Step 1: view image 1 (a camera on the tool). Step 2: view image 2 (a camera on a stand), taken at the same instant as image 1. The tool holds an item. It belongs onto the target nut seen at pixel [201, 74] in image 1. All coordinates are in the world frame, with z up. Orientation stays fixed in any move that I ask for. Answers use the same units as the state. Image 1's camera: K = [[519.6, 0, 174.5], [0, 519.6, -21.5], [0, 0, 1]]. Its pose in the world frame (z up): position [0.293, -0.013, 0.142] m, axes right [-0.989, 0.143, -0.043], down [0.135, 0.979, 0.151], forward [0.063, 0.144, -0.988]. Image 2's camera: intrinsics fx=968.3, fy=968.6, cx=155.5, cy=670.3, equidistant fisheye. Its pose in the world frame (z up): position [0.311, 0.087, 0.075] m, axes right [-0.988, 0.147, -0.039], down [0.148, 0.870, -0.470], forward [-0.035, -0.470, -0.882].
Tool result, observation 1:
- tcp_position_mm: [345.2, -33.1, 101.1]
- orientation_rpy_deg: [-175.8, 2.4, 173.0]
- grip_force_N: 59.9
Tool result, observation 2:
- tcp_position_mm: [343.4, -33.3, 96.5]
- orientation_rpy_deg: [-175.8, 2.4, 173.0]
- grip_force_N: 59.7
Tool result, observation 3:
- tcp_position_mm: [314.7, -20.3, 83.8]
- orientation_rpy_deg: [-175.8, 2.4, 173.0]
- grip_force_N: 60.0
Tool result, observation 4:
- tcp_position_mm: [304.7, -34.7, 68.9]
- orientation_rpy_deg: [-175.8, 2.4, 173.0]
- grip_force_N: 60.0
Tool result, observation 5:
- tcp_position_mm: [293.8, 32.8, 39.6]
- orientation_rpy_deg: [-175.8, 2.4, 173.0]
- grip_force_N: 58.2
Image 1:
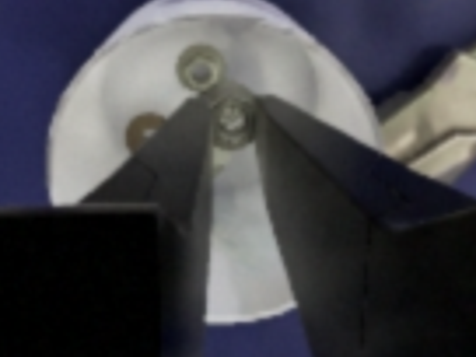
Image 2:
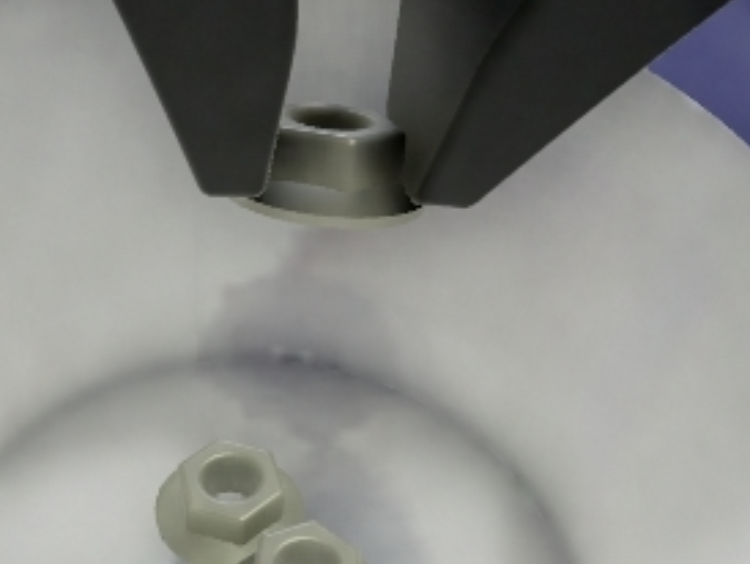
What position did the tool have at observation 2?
[343.4, -33.3, 96.5]

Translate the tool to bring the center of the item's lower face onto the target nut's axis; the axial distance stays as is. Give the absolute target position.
[299.7, 33.1, 39.6]

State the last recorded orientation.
[-175.8, 2.4, 173.0]

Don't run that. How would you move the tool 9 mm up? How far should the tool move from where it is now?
[0.0, 0.0, 9.0]
